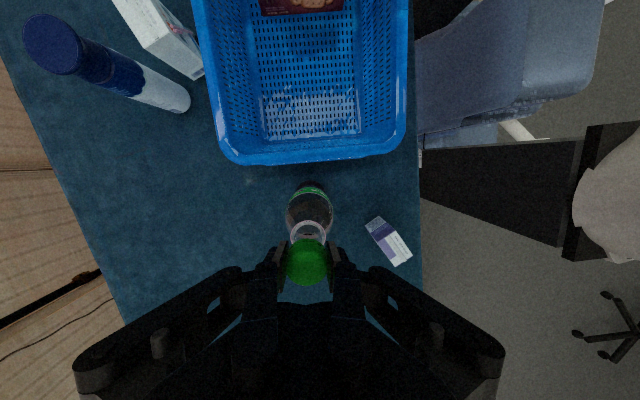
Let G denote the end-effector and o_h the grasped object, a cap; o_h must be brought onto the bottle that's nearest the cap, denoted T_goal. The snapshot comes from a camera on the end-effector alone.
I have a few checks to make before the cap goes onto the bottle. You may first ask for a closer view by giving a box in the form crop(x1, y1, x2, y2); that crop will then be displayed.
crop(250, 190, 350, 290)
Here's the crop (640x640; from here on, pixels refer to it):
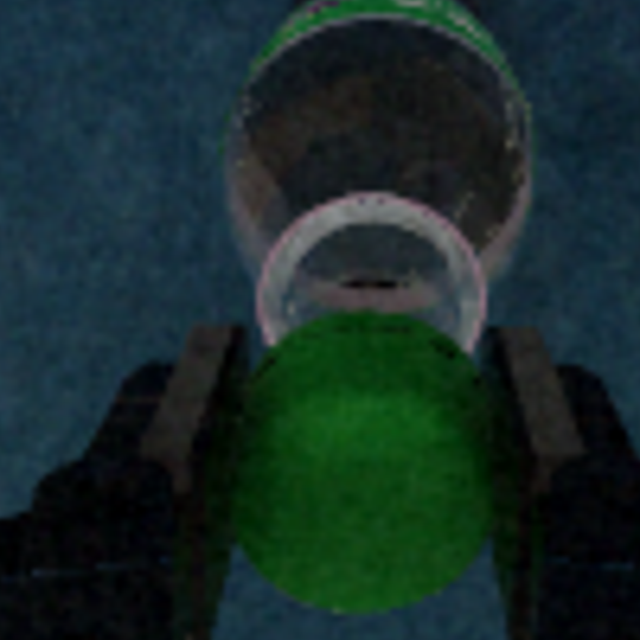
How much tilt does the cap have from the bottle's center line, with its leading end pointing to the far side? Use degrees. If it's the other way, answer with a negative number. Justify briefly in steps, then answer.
If it were straight, the cap would be seen about 29° from end-on
It's seen about 34° from end-on
Its tail end leans 34 - 29 = 5° to the far side, so its leading end points to the near side
=> -5
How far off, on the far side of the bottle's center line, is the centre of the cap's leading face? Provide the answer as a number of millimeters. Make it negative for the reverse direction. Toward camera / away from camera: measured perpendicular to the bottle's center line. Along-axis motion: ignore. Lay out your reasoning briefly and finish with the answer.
Leading end at [365, 420], bottle at [369, 356]
Gap along the axis ≈ 12.3 mm
Pushed straight on, it lands at [368, 372]
Its miss has a component of 16.5 px to the far side
Scale that way ≈ 6.96 px/mm
Offset = 16.5 / 6.96 = 2.4 mm
=> 2.4
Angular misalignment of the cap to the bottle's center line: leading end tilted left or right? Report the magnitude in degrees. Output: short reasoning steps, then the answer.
Leading end at [365, 420]
10 mm back along its center line: [364, 471]
If it were straight, that would be at [363, 465]
The difference has a component of 1.1 px right
At about 8.76 px/mm, that's 1.1 / 8.76 = 0.1 mm
Its tail end leans asin(0.1 / 10) = 1° that way, so its leading end points left
=> left, 1°
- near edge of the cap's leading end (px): [372, 309]
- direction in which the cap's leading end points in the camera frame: [-0.05, -0.30, 0.95]
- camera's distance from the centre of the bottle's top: 16.3 cm
